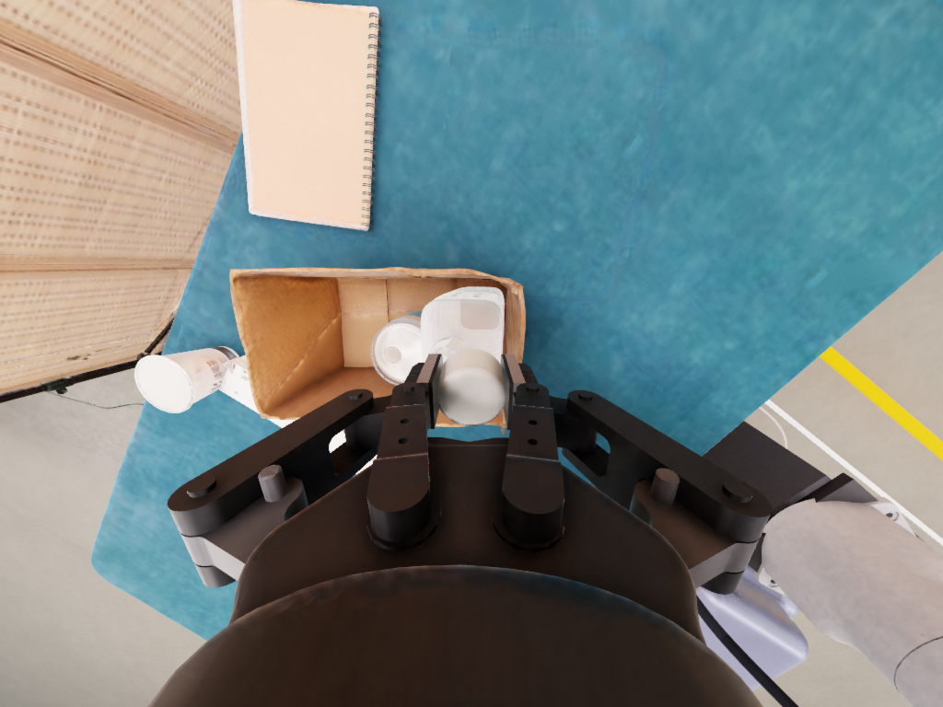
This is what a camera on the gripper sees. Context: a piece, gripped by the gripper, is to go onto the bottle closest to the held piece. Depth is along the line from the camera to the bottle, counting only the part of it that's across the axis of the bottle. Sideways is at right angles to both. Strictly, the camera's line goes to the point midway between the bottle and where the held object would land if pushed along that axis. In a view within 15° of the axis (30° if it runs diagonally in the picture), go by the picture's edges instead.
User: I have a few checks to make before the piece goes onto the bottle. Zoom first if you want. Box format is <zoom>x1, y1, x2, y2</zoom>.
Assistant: <zoom>410, 290, 580, 460</zoom>
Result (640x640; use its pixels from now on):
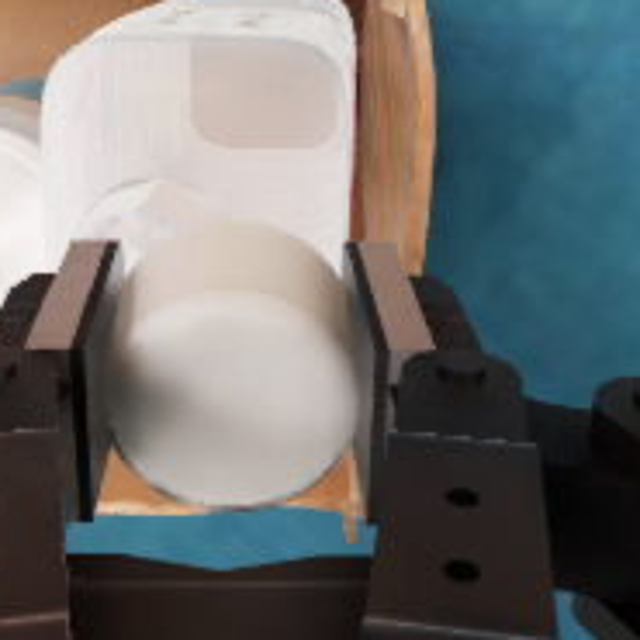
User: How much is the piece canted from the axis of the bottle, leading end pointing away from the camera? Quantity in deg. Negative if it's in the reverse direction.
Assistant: -6
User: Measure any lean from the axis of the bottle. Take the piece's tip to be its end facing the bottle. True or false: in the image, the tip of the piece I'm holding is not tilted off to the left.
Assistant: False
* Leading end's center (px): (232, 326)
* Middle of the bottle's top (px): (142, 297)
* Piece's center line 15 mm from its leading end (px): (230, 386)
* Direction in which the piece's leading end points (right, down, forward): [0.02, -0.43, 0.90]
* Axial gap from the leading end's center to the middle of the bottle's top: 4.2 mm
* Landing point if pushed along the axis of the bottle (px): (236, 316)
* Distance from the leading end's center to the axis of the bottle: 13.5 mm
